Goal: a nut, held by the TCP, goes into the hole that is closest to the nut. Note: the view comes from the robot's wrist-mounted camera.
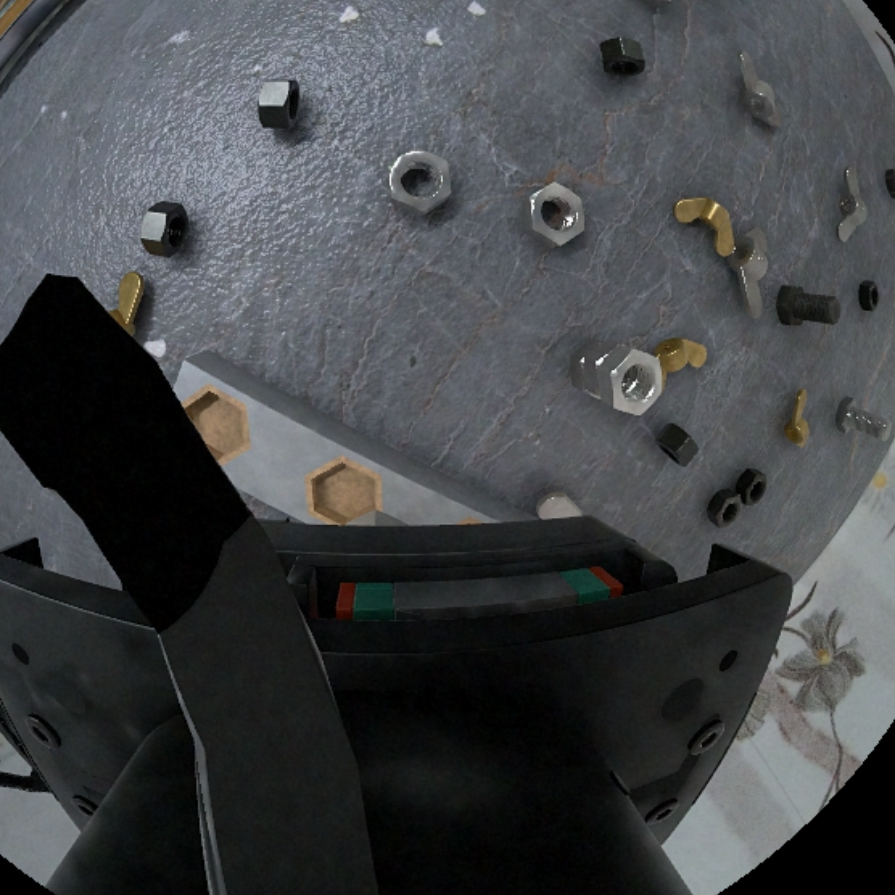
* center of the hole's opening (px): (343, 495)
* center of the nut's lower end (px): (376, 542)
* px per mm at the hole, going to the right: 2.5
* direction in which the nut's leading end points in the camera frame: [-0.01, -0.18, 0.98]
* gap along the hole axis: 30.3 mm
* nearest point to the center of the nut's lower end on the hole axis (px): (336, 537)
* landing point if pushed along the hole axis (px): (377, 500)
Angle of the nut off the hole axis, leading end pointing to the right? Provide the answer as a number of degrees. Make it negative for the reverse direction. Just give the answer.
0
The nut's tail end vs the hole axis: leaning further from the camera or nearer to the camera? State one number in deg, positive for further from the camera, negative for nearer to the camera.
-2
